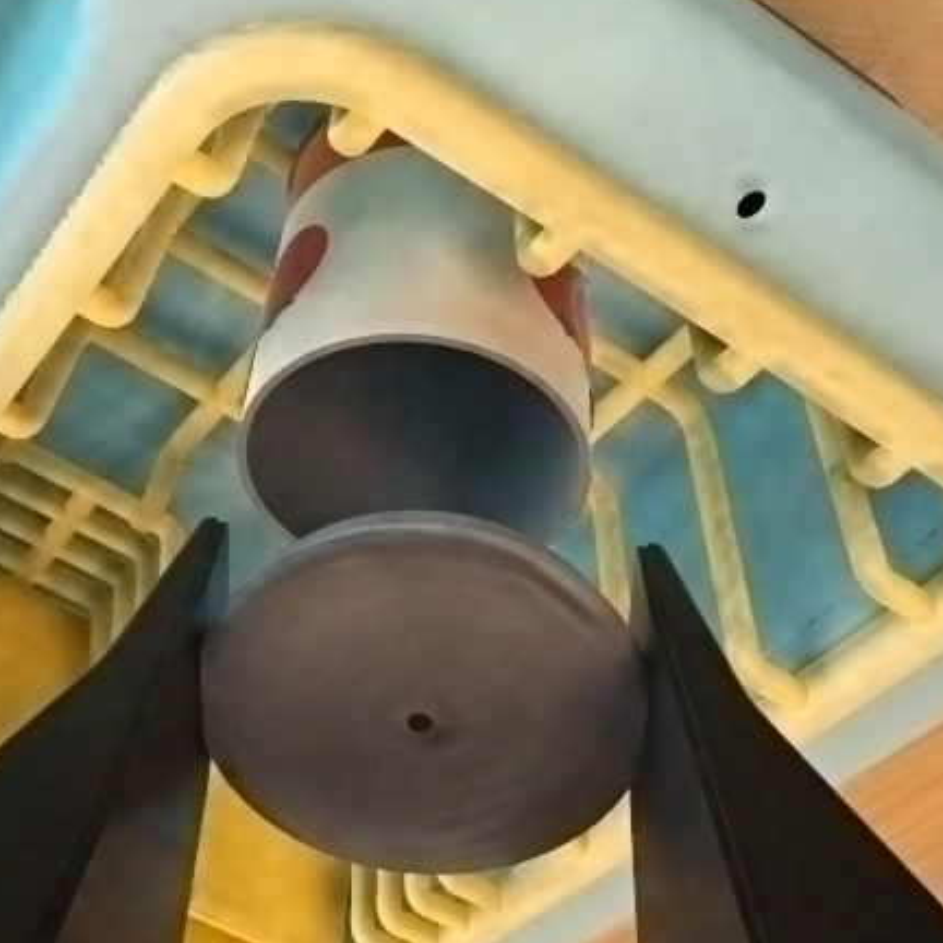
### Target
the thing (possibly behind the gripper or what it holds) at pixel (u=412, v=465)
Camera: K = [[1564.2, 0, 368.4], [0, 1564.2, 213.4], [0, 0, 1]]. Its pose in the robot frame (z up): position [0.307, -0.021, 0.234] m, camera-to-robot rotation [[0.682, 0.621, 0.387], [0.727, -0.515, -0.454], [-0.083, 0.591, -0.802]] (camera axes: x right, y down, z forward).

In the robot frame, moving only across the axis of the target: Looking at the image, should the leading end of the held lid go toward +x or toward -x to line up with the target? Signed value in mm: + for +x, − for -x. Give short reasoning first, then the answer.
Move to the right ≈ -3.0 mm, along [0.71, 0.71, 0.00]
Move away from the viewer ≈ 6.8 mm, along [0.71, -0.71, 0.00]
x: -3.0 × 0.71 + 6.8 × 0.71 = 2.7 mm
=> 2.7

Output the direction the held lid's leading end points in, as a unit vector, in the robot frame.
[0.11, -0.11, -0.99]

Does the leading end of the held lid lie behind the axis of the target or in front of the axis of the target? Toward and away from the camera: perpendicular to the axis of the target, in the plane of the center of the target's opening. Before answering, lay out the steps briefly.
Leading end at (424, 667), target at (412, 465)
Gap along the axis ≈ 35.4 mm
Pushed straight in, it lands at (439, 428)
Its miss has a component of 39.5 px toward the viewer
Scale that way ≈ 5.8 px/mm
Offset = 39.5 / 5.8 = 6.8 mm
=> in front

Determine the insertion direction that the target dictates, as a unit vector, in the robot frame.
[0.00, 0.00, -1.00]

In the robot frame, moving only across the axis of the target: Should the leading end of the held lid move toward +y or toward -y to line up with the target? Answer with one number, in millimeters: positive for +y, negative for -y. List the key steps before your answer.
Move to the right ≈ -3.0 mm, along [0.71, 0.71, 0.00]
Move away from the viewer ≈ 6.8 mm, along [0.71, -0.71, 0.00]
y: -3.0 × 0.71 + 6.8 × -0.71 = -7.0 mm
=> -7.0

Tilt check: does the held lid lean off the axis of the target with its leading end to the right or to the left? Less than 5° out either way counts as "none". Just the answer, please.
none

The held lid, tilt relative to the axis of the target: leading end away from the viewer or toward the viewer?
away

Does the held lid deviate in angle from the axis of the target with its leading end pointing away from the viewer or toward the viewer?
away
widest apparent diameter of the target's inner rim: 337 px
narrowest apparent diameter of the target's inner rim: 239 px
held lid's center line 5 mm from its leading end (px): (422, 702)
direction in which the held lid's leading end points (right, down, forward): [0.08, -0.46, 0.88]
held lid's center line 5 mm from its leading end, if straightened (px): (421, 707)
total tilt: 9°
